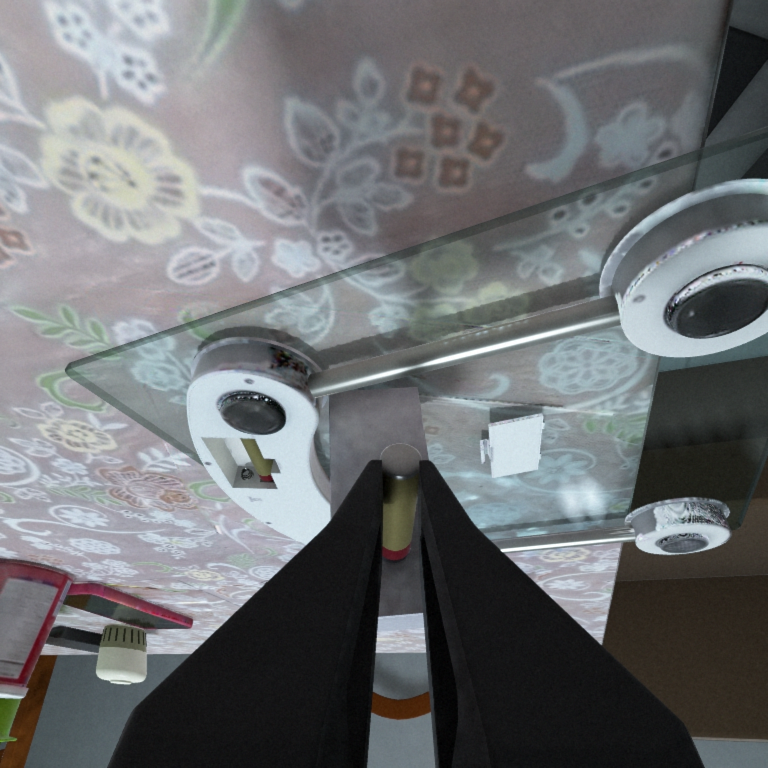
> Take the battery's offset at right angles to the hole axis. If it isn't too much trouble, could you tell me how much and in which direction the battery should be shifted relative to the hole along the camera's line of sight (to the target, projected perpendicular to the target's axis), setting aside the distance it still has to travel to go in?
2.3 mm away from the camera
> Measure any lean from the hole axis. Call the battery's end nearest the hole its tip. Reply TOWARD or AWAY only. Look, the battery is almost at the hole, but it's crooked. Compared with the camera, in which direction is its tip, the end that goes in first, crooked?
TOWARD
